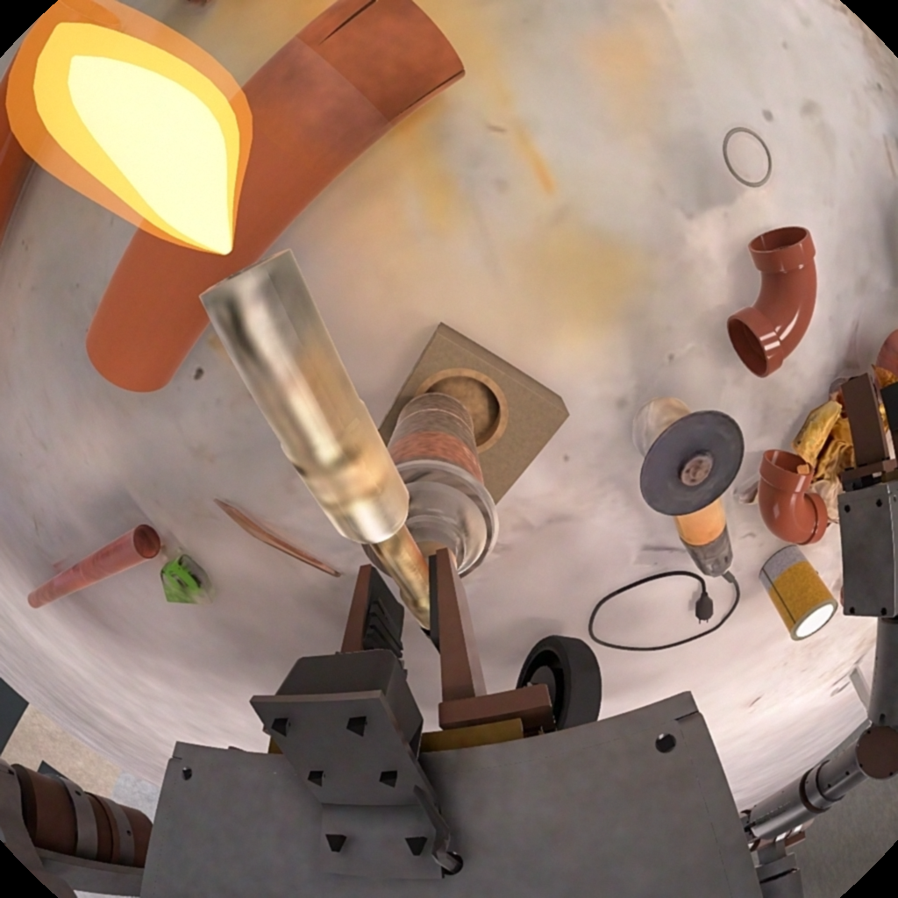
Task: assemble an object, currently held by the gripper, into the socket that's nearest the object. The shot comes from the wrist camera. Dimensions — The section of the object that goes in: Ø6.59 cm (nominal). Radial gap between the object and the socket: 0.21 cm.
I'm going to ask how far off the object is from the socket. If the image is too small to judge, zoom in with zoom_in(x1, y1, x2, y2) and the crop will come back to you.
zoom_in(230, 220, 690, 680)
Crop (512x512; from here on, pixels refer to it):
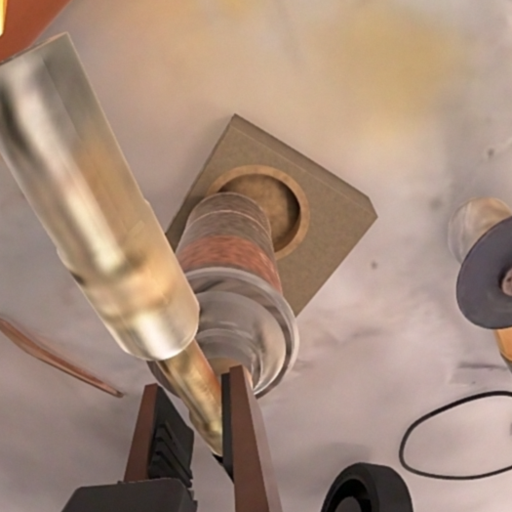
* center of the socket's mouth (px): (255, 216)
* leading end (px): (228, 233)
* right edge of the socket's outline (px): (300, 223)
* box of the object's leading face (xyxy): [185, 191, 270, 273]
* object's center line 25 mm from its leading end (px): (227, 243)
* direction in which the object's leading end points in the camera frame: [0.00, -0.33, 0.94]
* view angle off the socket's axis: 25°
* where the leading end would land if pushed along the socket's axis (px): (228, 230)
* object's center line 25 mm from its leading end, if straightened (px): (225, 249)
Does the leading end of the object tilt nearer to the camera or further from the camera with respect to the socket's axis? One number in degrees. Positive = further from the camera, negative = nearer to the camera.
10
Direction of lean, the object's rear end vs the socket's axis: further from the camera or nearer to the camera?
nearer
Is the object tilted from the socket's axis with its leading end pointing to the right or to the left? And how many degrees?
2° left
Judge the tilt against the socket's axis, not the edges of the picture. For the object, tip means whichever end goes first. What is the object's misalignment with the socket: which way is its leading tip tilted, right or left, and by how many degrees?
Left, 2 degrees
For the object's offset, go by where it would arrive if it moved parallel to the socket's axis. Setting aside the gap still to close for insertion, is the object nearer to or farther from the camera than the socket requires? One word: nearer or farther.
farther
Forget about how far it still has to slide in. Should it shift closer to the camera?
Yes
